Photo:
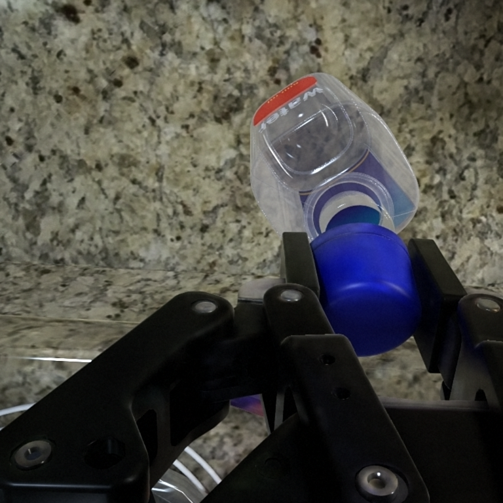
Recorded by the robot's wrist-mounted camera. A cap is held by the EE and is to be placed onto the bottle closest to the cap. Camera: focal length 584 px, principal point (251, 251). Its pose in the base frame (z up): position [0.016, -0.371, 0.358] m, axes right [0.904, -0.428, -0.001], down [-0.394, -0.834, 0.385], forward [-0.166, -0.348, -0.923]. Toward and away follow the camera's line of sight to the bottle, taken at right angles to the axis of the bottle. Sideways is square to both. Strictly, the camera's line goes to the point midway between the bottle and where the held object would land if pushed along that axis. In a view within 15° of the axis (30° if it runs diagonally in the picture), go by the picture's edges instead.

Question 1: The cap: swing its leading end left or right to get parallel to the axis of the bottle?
left

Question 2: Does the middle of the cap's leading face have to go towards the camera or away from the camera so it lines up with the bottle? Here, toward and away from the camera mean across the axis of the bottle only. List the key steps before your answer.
Leading end at (354, 263), bottle at (357, 236)
Gap along the axis ≈ 27.8 mm
Pushed straight on, it lands at (340, 229)
Its miss has a component of 12.9 px towards the camera
Scale that way ≈ 2.79 px/mm
Offset = 12.9 / 2.79 = 4.6 mm
Answer: away

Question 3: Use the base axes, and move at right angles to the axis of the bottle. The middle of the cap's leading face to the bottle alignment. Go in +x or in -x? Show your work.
Move right ≈ 4.1 mm, along [1.00, -0.01, 0.00]
Move away from the camera ≈ 4.6 mm, along [-0.01, -1.00, 0.00]
x: 4.1 × 1.0 + 4.6 × -0.01 = 4.1 mm
Answer: +x

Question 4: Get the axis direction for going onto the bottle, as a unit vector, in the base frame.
[0.00, 0.00, -1.00]

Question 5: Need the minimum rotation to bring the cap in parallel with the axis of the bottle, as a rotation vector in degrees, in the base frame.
[-18, 9, 0]

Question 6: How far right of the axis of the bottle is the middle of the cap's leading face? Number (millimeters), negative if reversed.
-4.1

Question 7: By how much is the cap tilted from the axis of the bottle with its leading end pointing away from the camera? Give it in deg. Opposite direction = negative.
-18
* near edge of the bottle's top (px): (343, 203)
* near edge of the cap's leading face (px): (334, 226)
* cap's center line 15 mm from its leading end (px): (360, 301)
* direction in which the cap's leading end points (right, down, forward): [0.01, -0.67, 0.74]
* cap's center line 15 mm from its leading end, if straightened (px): (363, 286)
